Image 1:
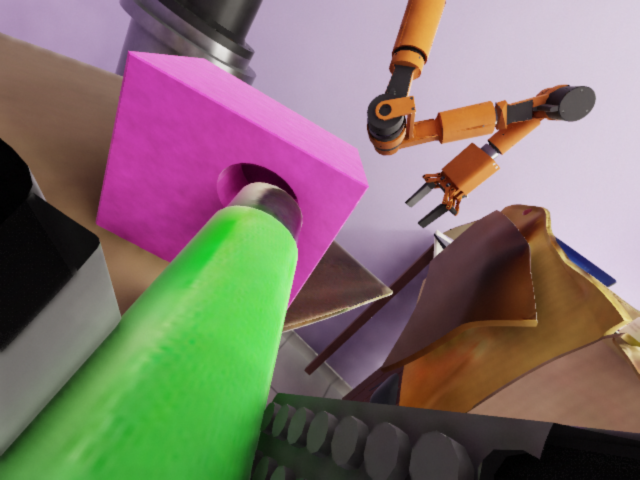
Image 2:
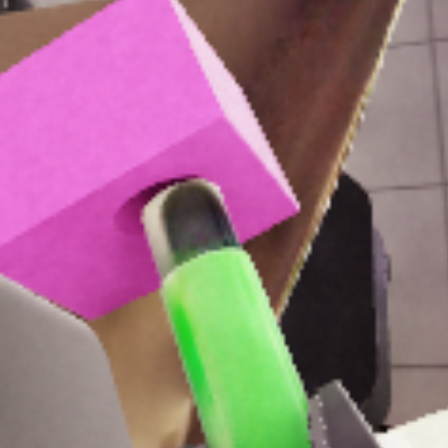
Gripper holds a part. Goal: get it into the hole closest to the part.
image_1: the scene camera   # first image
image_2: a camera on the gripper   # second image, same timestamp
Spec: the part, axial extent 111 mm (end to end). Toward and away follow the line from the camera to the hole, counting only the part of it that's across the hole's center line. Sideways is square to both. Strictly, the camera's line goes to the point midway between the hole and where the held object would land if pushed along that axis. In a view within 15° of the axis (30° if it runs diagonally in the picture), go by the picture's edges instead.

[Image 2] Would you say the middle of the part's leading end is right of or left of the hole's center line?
Right

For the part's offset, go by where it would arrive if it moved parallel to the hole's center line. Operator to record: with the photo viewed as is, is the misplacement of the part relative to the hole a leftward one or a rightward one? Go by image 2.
Rightward
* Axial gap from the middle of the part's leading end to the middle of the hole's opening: 0.7 mm
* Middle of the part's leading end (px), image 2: (177, 198)
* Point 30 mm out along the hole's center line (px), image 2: (204, 318)
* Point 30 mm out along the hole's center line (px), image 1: (225, 257)

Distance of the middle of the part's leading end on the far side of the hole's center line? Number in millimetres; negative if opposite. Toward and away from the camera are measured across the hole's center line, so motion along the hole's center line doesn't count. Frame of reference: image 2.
-1.6

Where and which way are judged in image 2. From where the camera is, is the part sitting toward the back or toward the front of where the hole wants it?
front
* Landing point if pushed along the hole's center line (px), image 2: (177, 196)
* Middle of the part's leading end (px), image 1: (272, 206)

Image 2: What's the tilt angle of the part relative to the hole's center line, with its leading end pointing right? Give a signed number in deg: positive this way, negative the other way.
1

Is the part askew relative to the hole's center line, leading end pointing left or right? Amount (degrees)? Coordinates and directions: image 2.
1° right
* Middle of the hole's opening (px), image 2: (162, 205)
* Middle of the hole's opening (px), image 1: (258, 200)
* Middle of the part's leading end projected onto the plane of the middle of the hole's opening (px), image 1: (272, 205)
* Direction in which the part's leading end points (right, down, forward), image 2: [-0.29, -0.75, 0.59]

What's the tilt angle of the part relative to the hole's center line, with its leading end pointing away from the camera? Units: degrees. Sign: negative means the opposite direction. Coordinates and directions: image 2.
1

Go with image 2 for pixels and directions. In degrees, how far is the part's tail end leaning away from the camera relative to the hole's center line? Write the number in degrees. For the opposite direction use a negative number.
-1

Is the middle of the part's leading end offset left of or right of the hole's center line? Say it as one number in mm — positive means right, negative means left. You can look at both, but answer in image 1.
4.2

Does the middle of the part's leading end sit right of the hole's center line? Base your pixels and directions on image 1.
Yes
